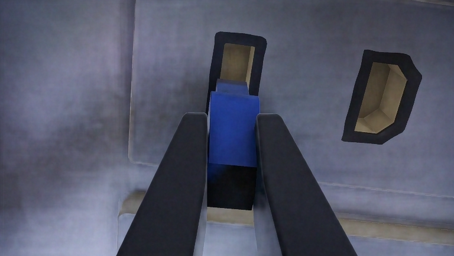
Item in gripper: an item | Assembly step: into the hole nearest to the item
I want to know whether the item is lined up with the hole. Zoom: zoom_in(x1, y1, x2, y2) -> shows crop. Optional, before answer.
zoom_in(130, 0, 340, 210)
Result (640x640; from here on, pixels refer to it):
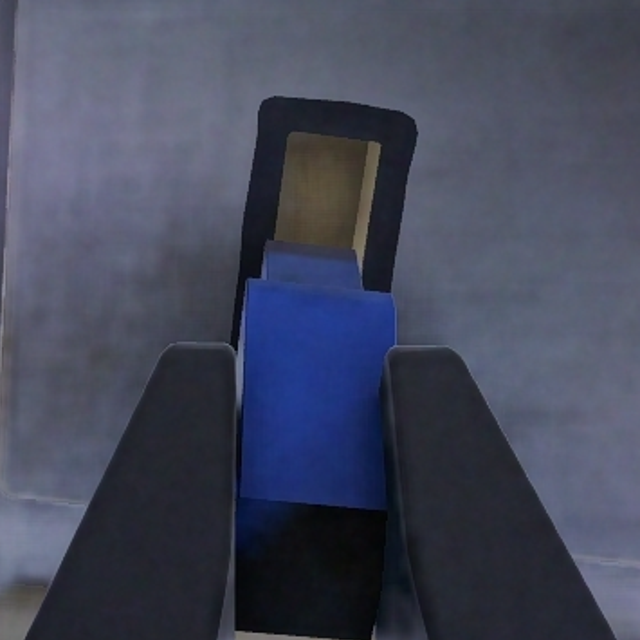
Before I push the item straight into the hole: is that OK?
Not yet. Swing the item's tail end 8° closer to the camera, pivoting on its leading end. Shift the item 2.4 mm right and 5.1 mm closer to the camera. Then push it straight in.
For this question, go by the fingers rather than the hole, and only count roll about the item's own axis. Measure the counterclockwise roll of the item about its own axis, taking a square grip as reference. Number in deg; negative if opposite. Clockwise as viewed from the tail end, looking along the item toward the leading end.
-6
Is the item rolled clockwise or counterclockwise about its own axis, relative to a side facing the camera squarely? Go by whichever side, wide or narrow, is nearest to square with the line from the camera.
Clockwise
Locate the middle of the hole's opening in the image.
(318, 256)
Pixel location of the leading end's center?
(294, 356)
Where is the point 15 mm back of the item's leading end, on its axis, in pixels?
(301, 468)
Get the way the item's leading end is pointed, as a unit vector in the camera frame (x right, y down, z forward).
[-0.03, -0.51, 0.86]
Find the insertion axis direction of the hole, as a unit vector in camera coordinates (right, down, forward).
[-0.02, -0.39, 0.92]
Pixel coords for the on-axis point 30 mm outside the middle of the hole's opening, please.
(335, 409)
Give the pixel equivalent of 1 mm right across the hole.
12.6
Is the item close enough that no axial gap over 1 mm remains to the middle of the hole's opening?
No
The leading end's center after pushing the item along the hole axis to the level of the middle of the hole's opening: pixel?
(293, 318)
